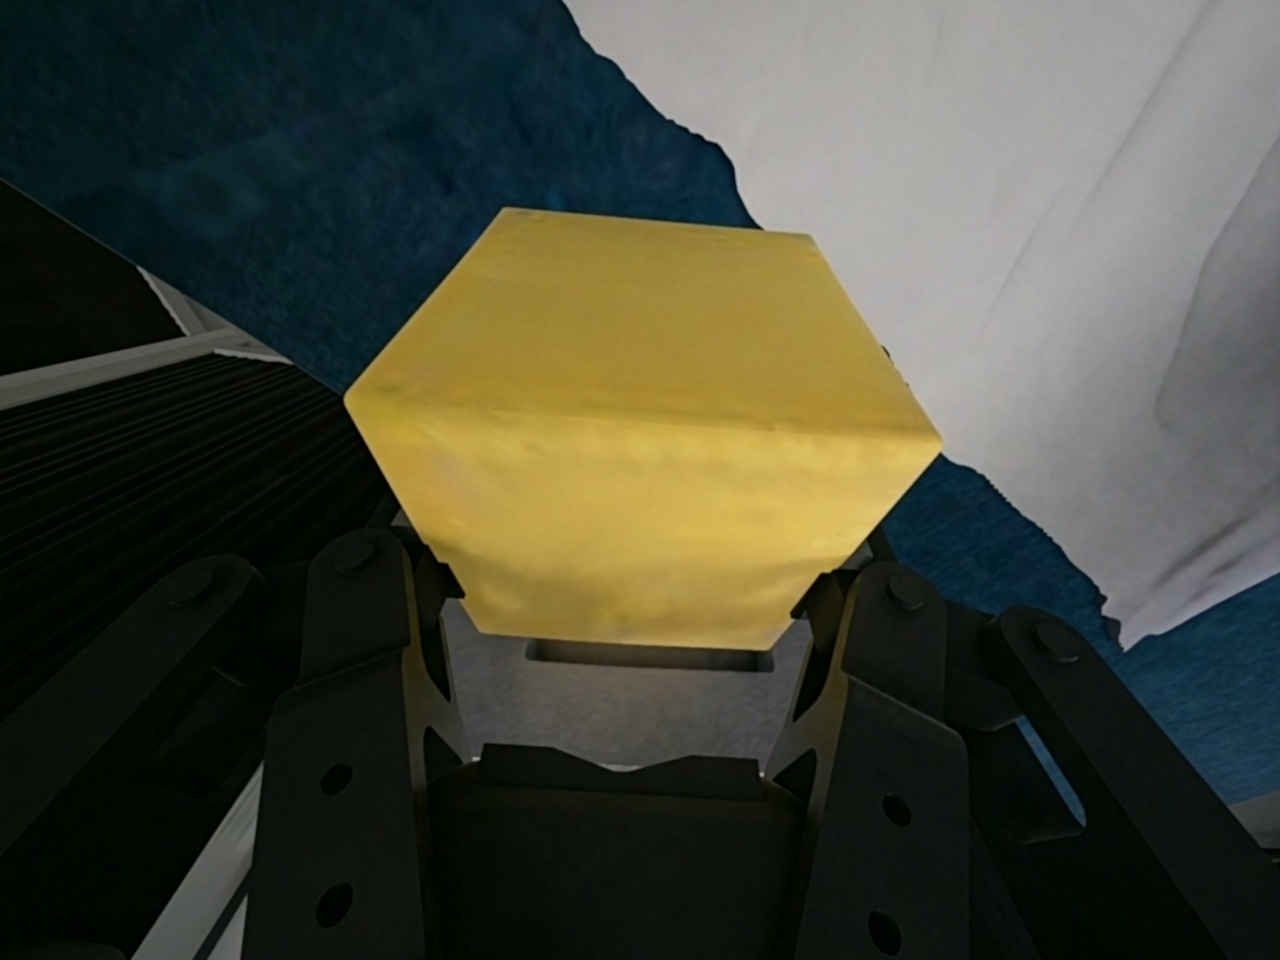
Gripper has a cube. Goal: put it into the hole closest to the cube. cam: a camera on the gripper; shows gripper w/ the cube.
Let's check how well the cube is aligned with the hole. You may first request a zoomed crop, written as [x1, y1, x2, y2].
[290, 190, 1060, 960]
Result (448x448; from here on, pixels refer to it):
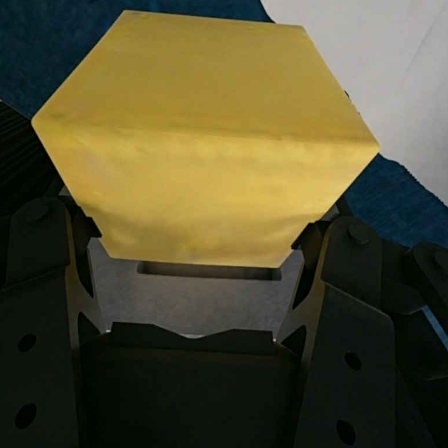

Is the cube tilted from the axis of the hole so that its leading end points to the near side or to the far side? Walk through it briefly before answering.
If it were straight, the cube would be seen about 27° from end-on
It's seen about 35° from end-on
Its back end leans 35 - 27 = 8° to the far side, so its leading end points to the near side
=> Near side

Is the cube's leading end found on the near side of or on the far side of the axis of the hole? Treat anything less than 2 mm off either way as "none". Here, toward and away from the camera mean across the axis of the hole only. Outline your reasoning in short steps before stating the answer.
Leading end at (199,195), hole at (211,210)
Gap along the axis ≈ 26.1 mm
Pushed straight in, it lands at (197,215)
Its miss has a component of 6.9 px to the near side
Scale that way ≈ 1.55 px/mm
Offset = 6.9 / 1.55 = 4.5 mm
=> Near side

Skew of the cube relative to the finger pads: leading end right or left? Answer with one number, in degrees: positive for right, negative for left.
-1

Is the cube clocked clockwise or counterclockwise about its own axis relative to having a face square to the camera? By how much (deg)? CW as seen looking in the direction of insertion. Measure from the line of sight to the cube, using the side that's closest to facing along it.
Counterclockwise, 1°

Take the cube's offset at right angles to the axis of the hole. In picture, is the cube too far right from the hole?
No

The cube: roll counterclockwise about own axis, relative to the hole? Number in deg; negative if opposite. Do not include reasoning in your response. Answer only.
0

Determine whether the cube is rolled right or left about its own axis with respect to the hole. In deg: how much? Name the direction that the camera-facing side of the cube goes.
0°
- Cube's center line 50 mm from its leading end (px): (206,114)
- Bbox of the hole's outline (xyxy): [136, 155, 282, 282]
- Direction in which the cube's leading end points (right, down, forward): [-0.07, 0.66, 0.75]
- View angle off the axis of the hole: 24°
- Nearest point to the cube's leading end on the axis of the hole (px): (215,190)
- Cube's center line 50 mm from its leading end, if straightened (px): (204,127)
